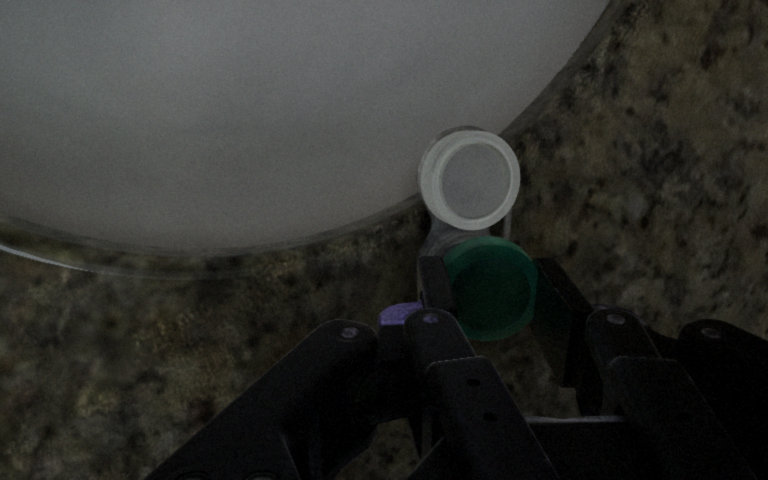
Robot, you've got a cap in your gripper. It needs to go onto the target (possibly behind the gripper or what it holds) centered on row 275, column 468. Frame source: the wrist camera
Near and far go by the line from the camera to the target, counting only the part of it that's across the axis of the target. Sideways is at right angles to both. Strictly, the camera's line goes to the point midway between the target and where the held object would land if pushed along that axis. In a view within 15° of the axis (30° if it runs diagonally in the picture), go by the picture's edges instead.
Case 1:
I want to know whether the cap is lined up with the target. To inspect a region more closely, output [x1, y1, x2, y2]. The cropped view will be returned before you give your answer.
[380, 180, 560, 360]
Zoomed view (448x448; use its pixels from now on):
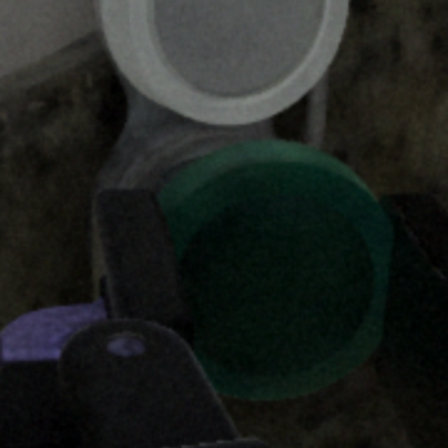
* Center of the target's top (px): (220,237)
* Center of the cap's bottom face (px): (260,256)
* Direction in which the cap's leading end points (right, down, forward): [-0.01, -0.33, 0.94]
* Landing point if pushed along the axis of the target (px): (223,233)
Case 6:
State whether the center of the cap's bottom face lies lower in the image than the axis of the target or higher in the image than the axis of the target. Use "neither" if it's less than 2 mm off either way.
neither
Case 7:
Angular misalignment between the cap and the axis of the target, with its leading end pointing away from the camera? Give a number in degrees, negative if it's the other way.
10
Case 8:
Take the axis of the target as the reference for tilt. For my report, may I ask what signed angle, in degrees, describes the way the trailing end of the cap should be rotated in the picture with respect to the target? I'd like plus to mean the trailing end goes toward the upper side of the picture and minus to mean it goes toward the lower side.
+15°
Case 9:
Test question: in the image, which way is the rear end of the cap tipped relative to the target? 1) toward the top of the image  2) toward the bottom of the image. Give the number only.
2
